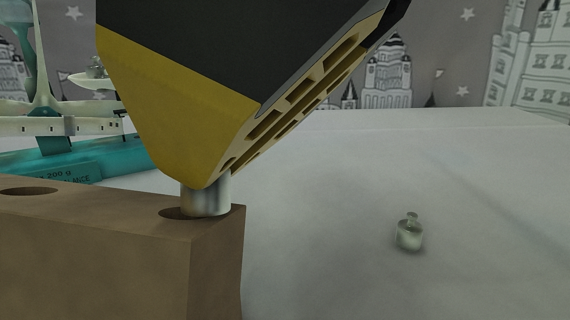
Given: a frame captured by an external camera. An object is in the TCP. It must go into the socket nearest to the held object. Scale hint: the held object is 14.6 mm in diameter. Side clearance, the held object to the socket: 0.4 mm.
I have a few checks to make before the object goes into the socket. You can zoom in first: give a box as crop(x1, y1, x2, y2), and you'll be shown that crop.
crop(130, 90, 290, 250)
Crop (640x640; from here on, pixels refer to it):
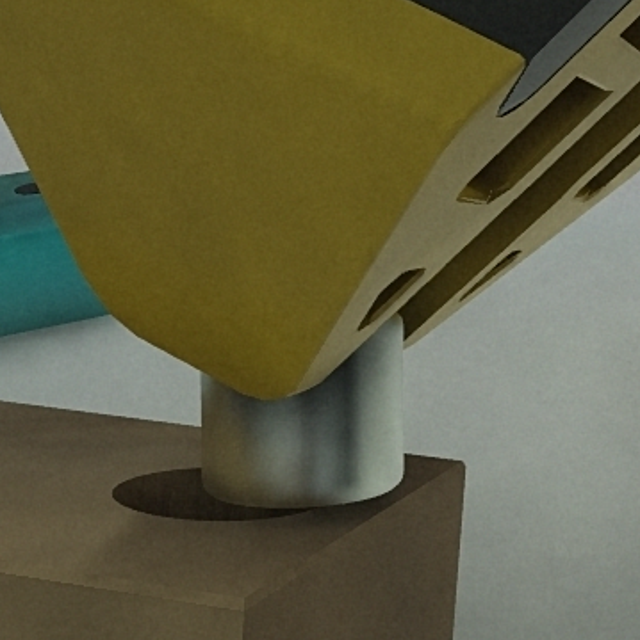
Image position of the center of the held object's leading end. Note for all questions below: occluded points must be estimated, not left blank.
(304, 486)
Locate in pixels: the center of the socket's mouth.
(223, 492)
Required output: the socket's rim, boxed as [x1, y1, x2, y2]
[112, 467, 328, 520]
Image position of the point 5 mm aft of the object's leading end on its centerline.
(304, 420)
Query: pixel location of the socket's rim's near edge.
(217, 521)
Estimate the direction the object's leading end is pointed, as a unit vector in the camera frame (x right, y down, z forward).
[-0.01, 1.00, 0.08]
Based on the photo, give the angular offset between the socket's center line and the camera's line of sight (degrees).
75°
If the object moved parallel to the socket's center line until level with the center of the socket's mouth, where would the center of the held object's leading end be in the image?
(304, 495)
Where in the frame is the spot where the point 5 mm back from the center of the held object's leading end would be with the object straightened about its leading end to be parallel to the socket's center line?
(309, 420)
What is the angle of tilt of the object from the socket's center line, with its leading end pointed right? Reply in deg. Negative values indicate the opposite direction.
4
